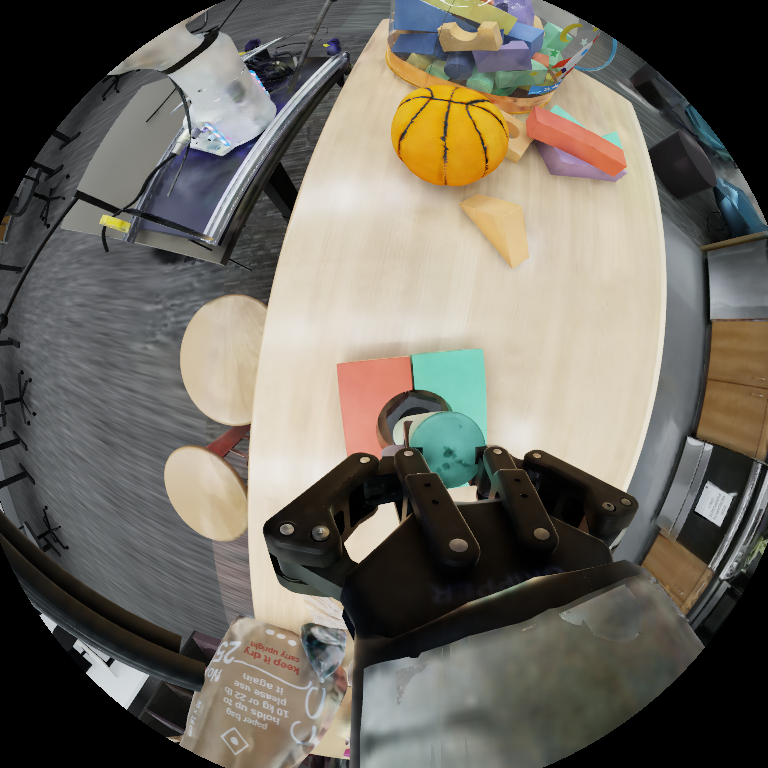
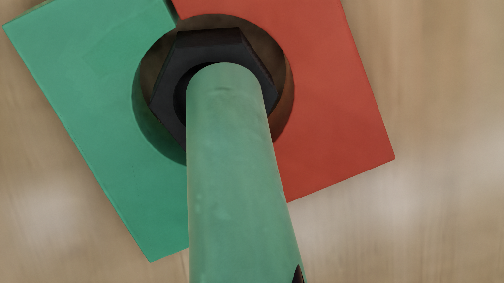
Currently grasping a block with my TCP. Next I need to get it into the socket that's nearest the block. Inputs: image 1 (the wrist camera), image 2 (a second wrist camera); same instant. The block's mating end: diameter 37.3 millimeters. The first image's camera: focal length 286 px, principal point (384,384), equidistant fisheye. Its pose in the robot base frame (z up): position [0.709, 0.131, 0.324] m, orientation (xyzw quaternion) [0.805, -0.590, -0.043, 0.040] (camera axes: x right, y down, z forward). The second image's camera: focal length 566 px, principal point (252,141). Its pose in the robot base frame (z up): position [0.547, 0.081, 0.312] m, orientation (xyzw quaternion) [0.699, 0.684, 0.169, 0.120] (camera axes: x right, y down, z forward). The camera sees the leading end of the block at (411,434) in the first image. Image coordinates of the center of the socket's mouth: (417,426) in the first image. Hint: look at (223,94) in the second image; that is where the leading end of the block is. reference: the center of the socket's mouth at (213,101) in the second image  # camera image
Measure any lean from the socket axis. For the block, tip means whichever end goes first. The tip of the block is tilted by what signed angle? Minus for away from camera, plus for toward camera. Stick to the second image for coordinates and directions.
+14°
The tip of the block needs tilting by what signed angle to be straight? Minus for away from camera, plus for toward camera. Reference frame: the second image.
-14°
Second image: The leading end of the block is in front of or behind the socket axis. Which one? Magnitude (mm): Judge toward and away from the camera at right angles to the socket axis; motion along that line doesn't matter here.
6.9 mm in front
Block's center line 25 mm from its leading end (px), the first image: (414,435)
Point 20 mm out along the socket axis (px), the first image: (419,431)
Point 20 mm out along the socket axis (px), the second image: (214,115)
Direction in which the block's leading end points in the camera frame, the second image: [-0.10, -0.61, 0.79]
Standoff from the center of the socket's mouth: 10.5 mm
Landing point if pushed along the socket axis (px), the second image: (223,87)
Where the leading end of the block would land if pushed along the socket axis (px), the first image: (410,431)
